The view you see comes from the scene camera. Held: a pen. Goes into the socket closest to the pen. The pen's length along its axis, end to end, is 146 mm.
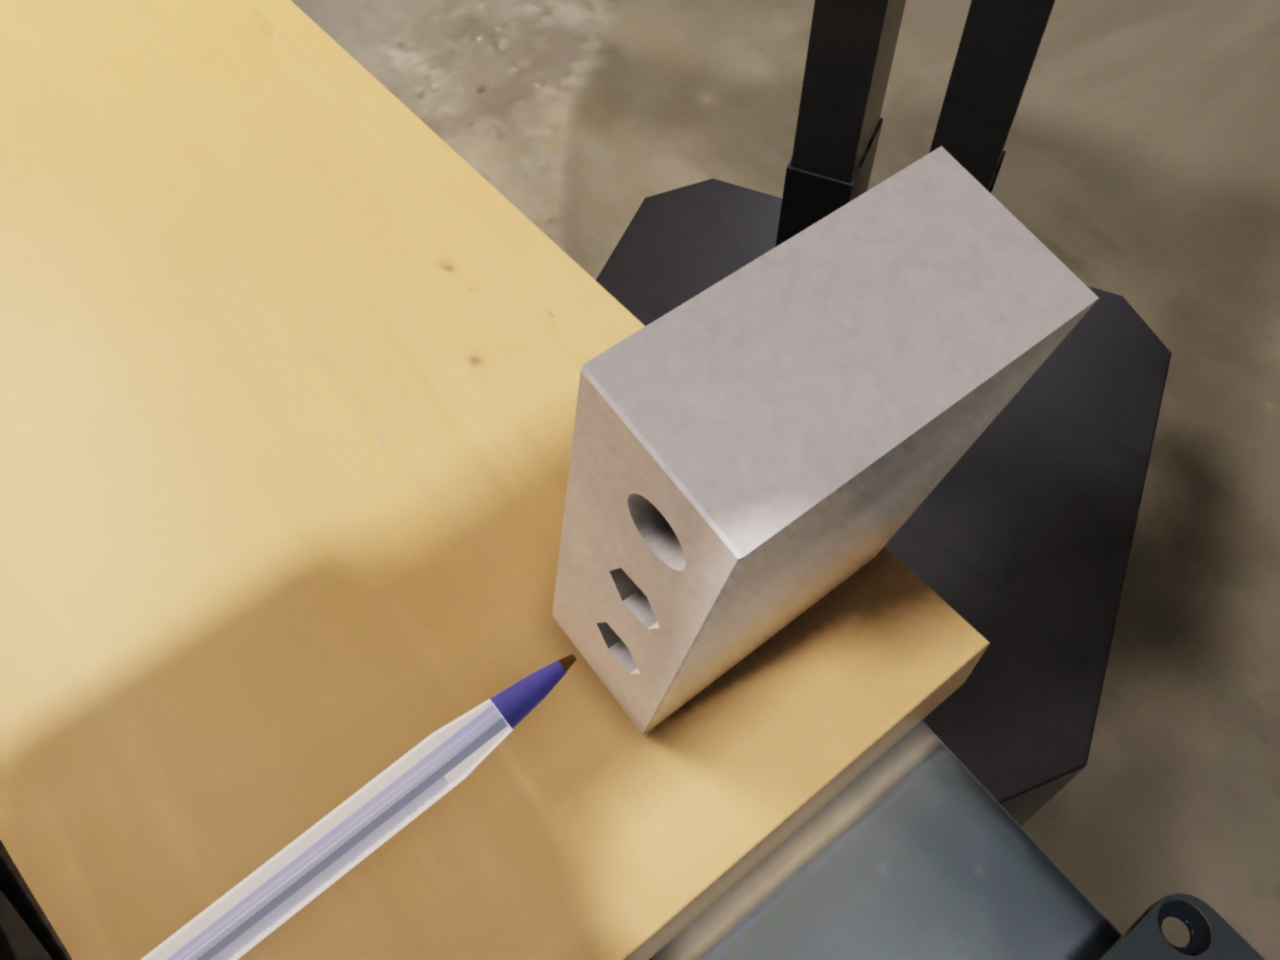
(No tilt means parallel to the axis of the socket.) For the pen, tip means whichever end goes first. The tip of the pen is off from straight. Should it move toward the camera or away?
away
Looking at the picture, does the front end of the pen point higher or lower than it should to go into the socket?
higher
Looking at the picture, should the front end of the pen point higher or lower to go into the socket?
lower
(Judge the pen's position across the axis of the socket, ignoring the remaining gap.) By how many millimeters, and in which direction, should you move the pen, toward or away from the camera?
4.5 mm toward the camera
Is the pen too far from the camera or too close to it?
Too far from the camera, by 4.5 mm.
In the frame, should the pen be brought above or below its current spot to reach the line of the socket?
Above
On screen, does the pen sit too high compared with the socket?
No
